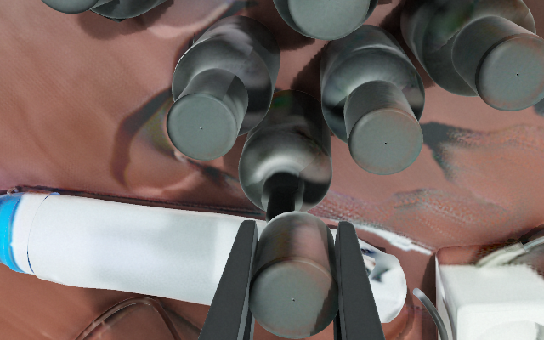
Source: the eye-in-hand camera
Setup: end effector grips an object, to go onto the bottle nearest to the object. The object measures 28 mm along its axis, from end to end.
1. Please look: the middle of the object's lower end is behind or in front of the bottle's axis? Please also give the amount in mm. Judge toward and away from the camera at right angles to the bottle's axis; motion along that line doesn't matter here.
In front, 5.0 mm
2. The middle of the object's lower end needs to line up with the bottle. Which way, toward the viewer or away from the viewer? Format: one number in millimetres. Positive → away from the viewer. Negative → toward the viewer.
+5.0
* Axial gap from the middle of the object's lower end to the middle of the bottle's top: 21.3 mm
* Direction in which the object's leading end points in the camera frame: [0.07, -0.29, 0.95]
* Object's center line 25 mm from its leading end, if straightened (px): [293, 306]
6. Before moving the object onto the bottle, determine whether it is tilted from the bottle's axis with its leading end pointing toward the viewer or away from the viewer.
Away
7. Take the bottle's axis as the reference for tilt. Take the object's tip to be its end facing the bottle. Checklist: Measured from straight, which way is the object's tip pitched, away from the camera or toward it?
The tip is pitched 9° away from the camera.
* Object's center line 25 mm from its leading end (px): [293, 292]
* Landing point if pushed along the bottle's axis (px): [298, 206]
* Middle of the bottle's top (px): [279, 218]
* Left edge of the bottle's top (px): [265, 217]
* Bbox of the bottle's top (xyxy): [265, 206, 293, 230]
